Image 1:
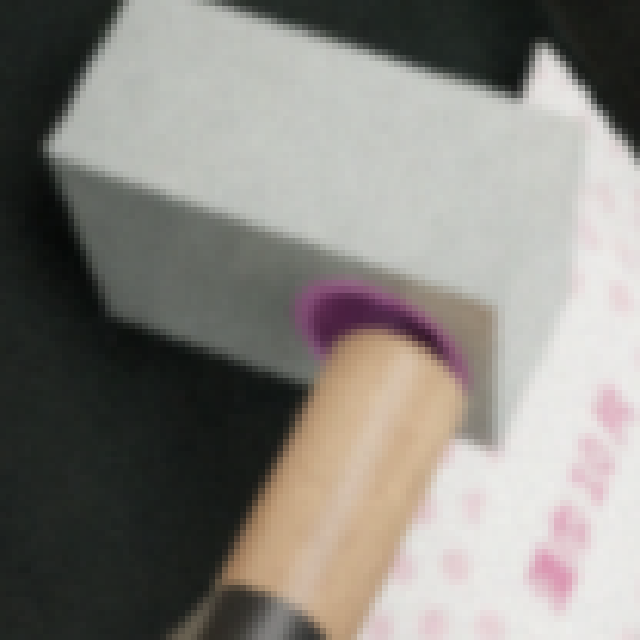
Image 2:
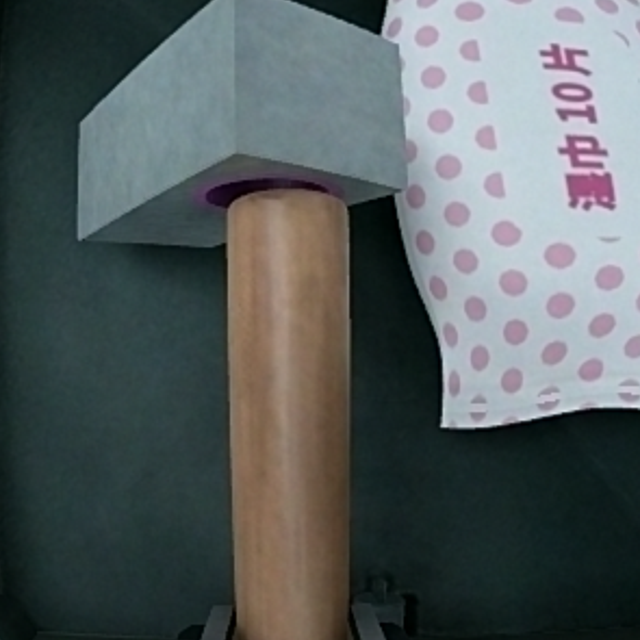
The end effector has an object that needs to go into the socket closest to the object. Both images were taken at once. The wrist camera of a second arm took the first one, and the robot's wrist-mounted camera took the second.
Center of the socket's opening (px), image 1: (381, 348)
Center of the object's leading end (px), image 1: (402, 374)
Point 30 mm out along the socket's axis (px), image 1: (310, 494)
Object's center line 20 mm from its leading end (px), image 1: (355, 471)
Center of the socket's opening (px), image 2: (267, 196)
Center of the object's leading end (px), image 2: (287, 202)
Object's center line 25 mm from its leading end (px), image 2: (288, 318)
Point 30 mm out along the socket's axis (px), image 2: (270, 331)
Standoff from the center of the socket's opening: 2.5 mm
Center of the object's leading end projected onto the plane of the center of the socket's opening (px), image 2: (287, 192)
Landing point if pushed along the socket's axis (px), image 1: (407, 362)
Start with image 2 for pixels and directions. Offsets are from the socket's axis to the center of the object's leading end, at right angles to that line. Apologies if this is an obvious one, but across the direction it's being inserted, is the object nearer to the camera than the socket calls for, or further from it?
nearer
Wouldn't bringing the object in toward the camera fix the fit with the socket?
No
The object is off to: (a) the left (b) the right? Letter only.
b
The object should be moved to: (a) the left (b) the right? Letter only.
a
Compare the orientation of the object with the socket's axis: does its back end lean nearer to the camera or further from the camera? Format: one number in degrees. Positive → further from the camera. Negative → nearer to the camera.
-1
